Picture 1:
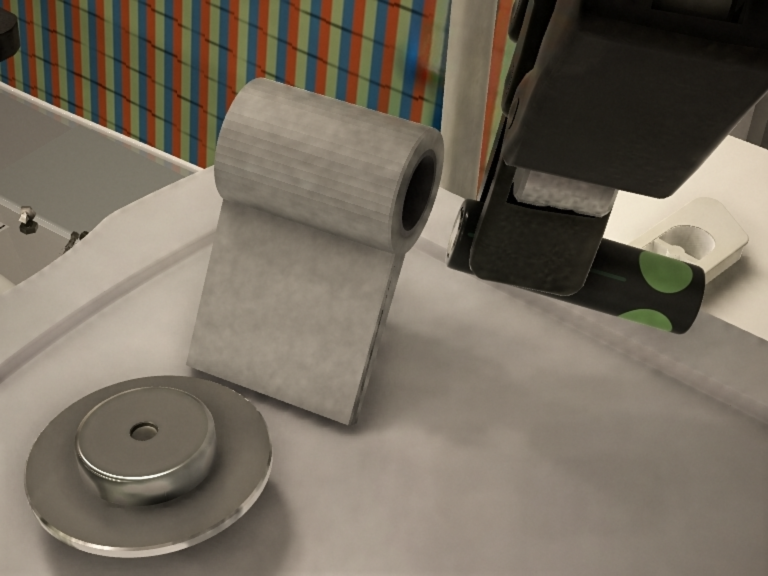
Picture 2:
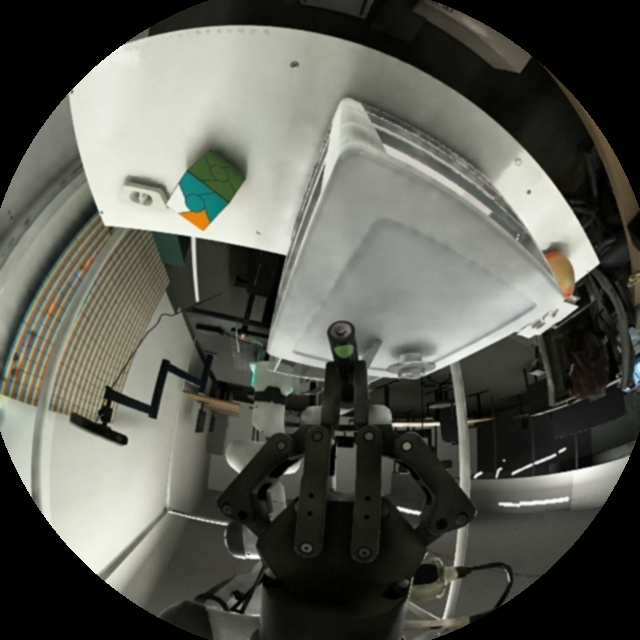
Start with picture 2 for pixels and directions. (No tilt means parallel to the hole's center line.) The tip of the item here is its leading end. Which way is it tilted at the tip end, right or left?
right

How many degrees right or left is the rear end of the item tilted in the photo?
17° left.

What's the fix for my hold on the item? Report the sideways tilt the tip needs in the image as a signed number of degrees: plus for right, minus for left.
-17°

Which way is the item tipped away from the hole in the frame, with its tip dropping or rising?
dropping

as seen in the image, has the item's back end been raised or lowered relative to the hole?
it's been raised.

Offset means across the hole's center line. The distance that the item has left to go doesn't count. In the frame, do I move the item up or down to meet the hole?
down

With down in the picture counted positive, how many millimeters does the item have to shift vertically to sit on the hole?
7.3 mm

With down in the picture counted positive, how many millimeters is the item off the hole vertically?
-7.3 mm
